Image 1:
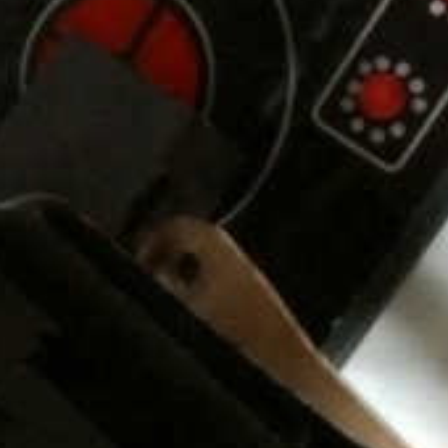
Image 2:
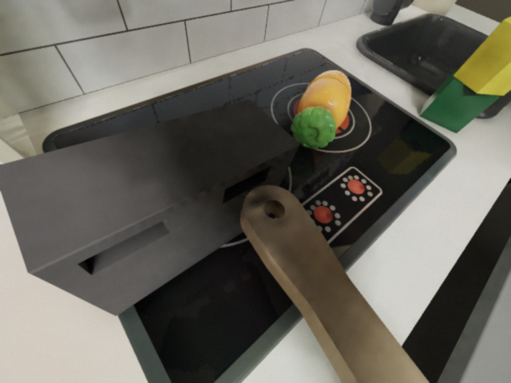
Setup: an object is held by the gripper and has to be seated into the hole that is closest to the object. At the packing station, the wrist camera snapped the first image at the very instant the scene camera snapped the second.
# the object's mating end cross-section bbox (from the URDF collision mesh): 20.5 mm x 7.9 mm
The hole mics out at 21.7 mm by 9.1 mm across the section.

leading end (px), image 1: (156, 232)
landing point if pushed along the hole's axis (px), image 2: (248, 183)

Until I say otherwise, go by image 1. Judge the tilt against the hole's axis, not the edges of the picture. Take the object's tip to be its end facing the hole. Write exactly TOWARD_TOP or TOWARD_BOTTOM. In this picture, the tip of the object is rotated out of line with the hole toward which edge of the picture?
TOWARD_TOP

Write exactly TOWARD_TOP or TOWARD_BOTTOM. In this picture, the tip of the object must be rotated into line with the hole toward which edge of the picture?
TOWARD_BOTTOM
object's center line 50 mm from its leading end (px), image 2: (351, 337)
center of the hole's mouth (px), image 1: (137, 219)

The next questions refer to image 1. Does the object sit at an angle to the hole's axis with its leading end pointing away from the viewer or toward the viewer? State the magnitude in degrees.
away, 1°
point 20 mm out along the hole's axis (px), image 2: (283, 224)
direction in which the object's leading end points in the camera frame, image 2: [-0.49, -0.74, 0.47]
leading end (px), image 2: (256, 193)
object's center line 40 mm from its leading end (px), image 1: (286, 377)
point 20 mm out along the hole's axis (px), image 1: (212, 274)
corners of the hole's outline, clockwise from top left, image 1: (160, 174), (173, 180), (116, 262), (100, 261)
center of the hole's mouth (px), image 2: (247, 184)
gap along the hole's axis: 5.1 mm

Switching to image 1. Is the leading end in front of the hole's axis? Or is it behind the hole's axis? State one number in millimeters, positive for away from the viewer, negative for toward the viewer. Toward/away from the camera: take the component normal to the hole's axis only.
-0.4

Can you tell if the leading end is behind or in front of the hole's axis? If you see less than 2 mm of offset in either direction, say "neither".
neither
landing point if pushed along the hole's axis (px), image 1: (137, 218)
